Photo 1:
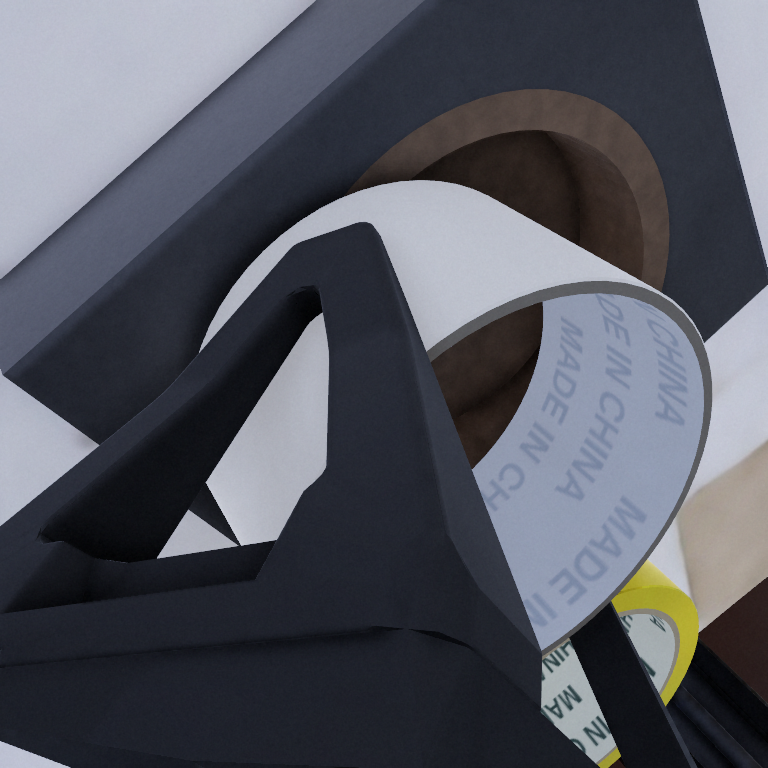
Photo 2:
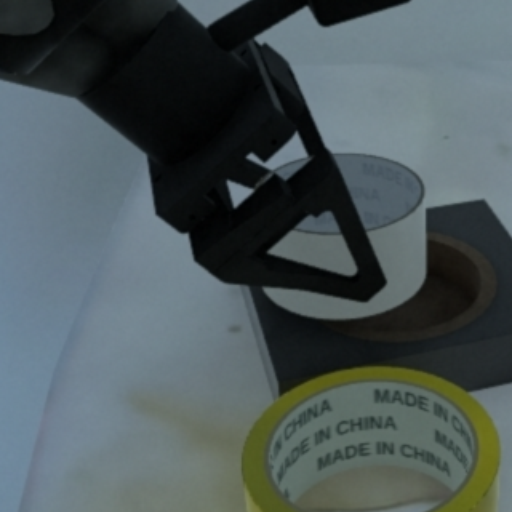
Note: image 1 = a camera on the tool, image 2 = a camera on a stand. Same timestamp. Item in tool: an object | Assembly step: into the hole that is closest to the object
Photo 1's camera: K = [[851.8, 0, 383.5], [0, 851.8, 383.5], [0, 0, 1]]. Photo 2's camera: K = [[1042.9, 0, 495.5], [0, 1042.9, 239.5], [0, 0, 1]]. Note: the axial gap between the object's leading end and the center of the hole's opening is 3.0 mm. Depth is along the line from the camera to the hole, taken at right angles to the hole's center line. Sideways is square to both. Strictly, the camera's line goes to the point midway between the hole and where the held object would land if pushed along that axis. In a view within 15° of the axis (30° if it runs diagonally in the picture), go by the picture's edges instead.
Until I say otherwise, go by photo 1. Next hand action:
Shift the object 22.2 mm up in the image and 15.2 mm farther from the camera. Then guide it straight in.
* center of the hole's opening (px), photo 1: (491, 326)
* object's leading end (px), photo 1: (387, 379)
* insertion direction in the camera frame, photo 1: [-0.47, -0.49, 0.73]
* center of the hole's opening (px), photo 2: (398, 281)
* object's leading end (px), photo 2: (344, 271)
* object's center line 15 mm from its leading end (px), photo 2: (342, 245)
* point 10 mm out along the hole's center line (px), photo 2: (397, 264)
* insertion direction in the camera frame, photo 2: [-0.03, 0.85, 0.53]
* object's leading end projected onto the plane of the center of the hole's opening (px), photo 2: (344, 276)
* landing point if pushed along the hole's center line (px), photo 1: (380, 372)
